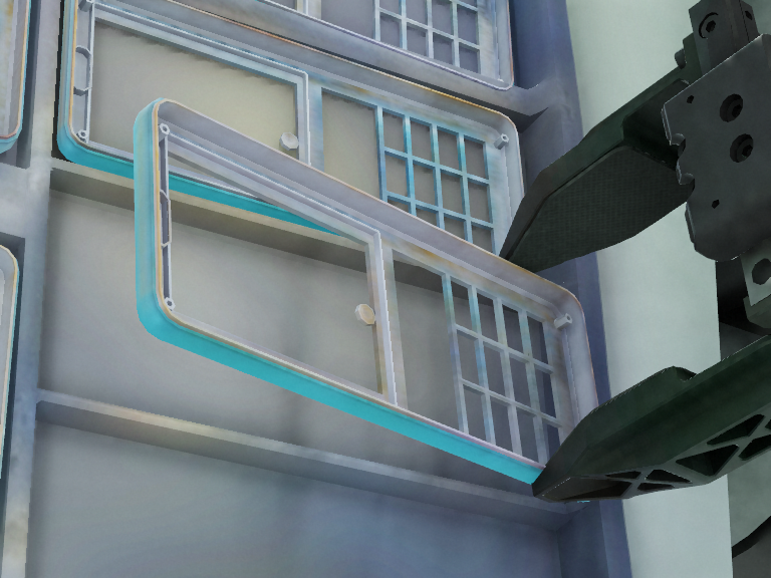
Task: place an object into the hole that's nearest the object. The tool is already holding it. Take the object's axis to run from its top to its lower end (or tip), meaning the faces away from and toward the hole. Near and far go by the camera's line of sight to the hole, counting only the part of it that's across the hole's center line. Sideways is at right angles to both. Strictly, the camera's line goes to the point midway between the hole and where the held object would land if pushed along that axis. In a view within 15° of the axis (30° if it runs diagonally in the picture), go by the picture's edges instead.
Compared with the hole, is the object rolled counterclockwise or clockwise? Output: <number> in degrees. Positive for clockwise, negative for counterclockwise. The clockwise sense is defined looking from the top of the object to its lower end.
-1
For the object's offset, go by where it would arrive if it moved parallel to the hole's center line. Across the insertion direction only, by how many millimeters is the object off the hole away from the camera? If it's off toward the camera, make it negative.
-18 mm
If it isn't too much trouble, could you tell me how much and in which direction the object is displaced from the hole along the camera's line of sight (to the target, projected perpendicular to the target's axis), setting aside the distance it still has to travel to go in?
18 mm toward the camera
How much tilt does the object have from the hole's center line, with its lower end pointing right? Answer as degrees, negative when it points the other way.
-9
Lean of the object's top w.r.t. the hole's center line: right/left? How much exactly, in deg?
9 deg right
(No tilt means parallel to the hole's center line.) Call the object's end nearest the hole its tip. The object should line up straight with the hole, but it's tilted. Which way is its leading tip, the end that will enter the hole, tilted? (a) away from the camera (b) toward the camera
b
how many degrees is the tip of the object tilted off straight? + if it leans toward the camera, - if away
+9°
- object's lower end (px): (371, 320)
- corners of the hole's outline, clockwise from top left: (45, 161), (553, 301), (581, 507), (38, 388)
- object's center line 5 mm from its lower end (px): (387, 309)
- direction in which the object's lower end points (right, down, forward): [-0.68, 0.45, 0.58]
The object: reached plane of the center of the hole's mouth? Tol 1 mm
no
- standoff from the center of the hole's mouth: 35 mm
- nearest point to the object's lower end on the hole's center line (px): (396, 264)
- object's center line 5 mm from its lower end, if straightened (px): (382, 308)
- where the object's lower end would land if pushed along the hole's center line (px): (295, 395)
